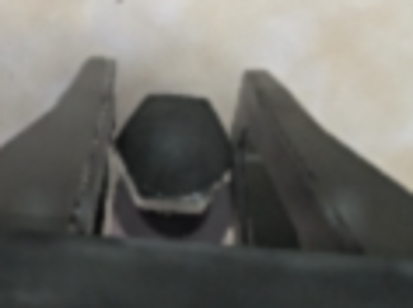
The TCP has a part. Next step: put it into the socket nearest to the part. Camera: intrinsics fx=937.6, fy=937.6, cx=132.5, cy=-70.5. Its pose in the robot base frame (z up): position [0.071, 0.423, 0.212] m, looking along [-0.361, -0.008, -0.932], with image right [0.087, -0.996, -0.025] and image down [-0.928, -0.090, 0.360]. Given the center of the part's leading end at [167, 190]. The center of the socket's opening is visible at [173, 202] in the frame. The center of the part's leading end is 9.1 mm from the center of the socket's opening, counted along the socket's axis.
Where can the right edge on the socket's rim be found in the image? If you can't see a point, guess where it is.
[210, 210]
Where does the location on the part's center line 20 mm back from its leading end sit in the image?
[172, 166]
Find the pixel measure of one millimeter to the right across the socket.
4.3
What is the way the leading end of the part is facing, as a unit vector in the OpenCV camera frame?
[-0.02, 0.50, 0.87]
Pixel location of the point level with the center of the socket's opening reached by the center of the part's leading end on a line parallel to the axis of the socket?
[164, 209]
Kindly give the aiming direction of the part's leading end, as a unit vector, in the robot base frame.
[-0.77, -0.04, -0.63]
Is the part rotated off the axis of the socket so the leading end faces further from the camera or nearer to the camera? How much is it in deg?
14° further
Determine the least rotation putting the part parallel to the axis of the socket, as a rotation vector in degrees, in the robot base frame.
[1, 14, -2]
